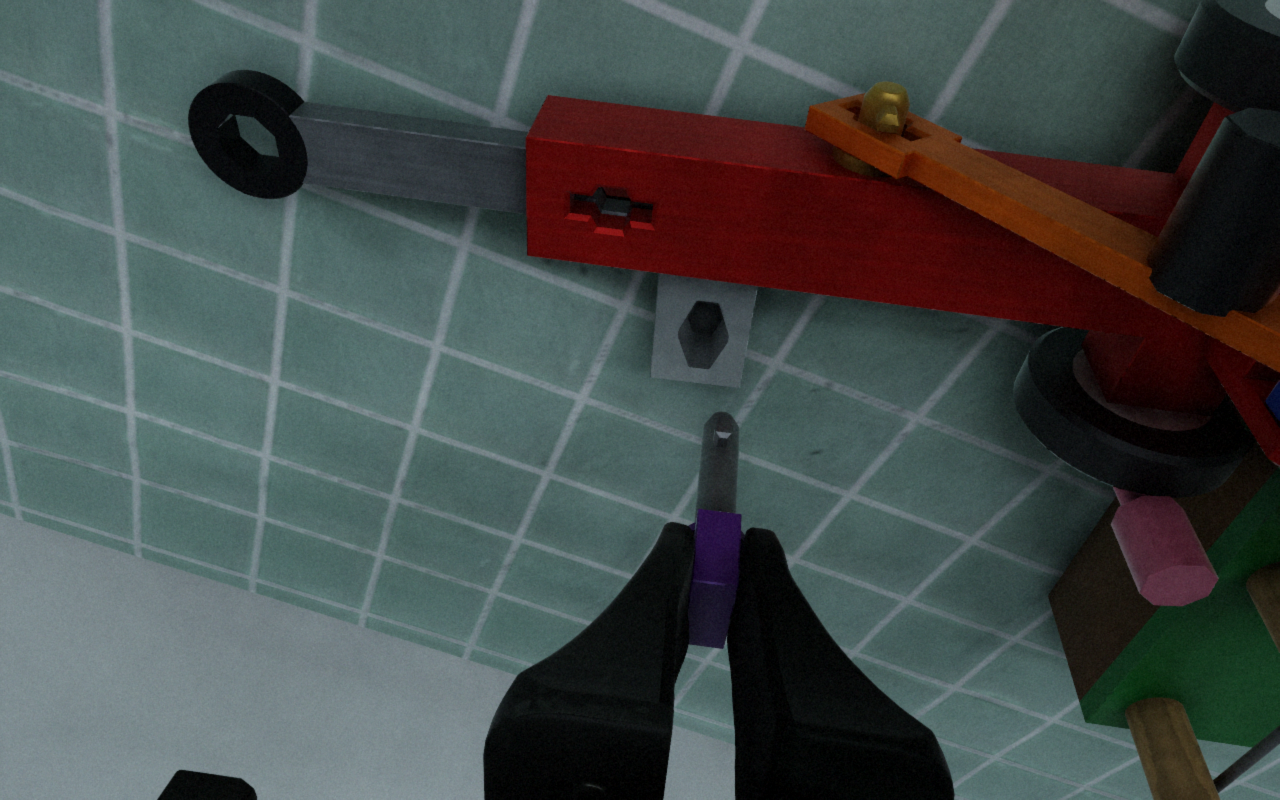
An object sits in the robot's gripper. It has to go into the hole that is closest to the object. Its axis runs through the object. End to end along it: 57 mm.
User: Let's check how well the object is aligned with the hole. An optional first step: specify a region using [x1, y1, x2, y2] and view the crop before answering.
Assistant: [460, 140, 940, 620]
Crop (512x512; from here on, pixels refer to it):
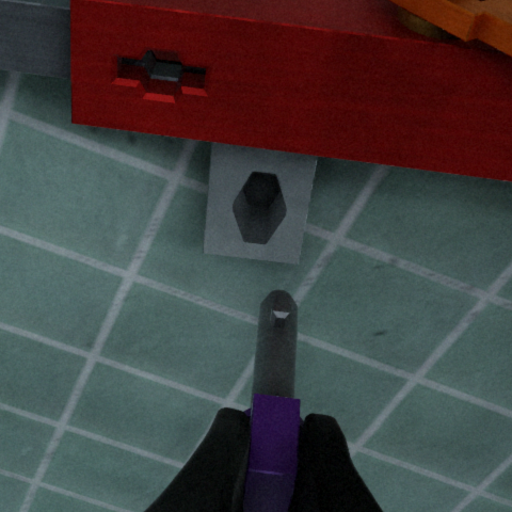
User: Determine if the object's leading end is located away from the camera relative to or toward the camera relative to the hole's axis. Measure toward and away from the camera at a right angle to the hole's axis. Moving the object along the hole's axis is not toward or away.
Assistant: away
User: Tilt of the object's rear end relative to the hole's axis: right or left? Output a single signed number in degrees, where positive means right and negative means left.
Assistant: 0
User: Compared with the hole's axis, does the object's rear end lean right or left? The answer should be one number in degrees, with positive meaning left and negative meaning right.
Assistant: 0
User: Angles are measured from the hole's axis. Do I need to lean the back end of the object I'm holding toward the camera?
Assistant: Yes.
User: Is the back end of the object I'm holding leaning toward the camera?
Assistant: No.
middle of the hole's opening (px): (259, 209)
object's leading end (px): (279, 294)
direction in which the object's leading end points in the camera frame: [0.12, -0.70, 0.71]
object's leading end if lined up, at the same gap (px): (256, 241)
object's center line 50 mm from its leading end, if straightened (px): (268, 470)
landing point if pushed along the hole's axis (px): (281, 261)
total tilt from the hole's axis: 3 degrees
